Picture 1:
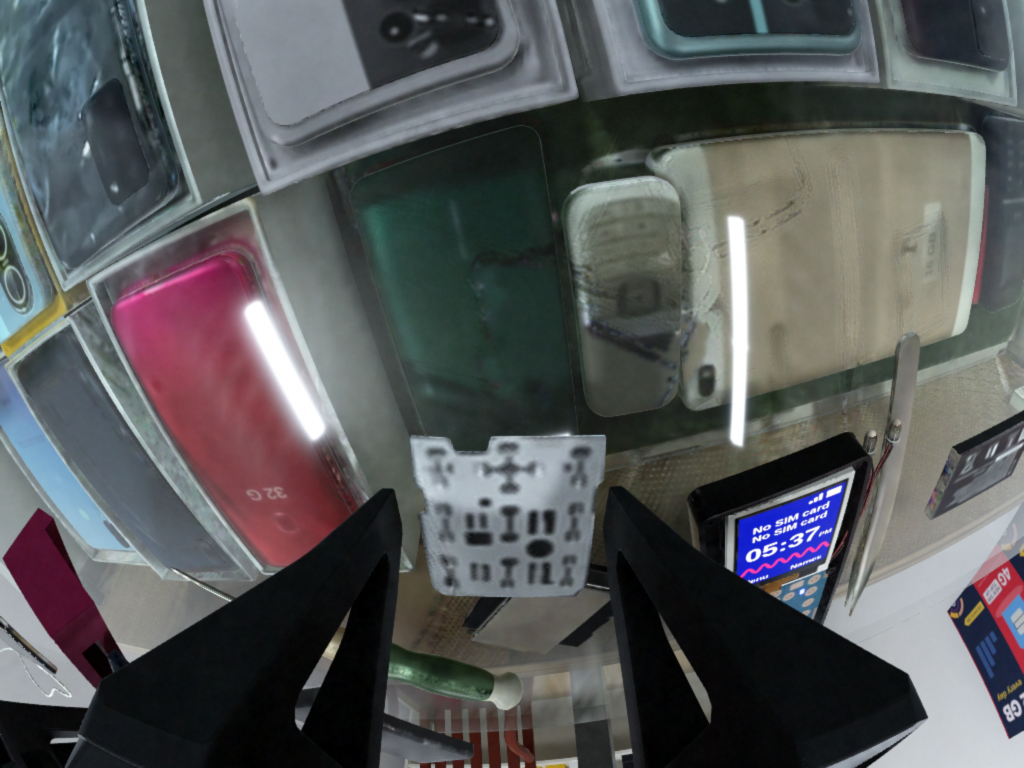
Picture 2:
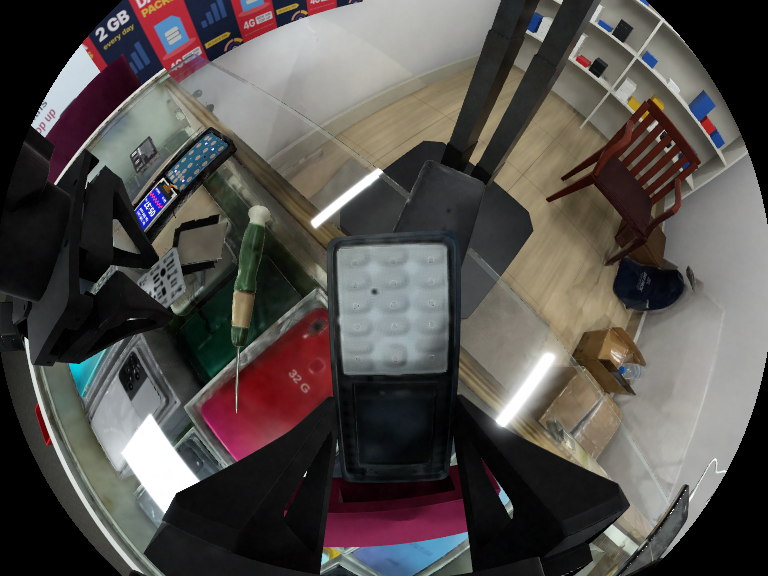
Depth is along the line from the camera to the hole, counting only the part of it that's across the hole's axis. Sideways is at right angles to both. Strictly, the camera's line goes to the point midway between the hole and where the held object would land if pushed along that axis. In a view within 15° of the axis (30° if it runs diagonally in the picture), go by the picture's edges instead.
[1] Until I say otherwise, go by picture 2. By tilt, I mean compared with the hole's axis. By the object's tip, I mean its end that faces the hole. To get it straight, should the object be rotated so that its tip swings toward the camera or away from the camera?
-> Away from the camera

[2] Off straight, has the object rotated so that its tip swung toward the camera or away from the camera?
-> Toward the camera

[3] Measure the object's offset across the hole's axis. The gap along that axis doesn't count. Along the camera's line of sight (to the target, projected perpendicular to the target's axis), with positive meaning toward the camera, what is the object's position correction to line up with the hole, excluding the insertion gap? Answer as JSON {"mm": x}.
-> {"mm": 3.6}

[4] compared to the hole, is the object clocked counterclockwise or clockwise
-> clockwise
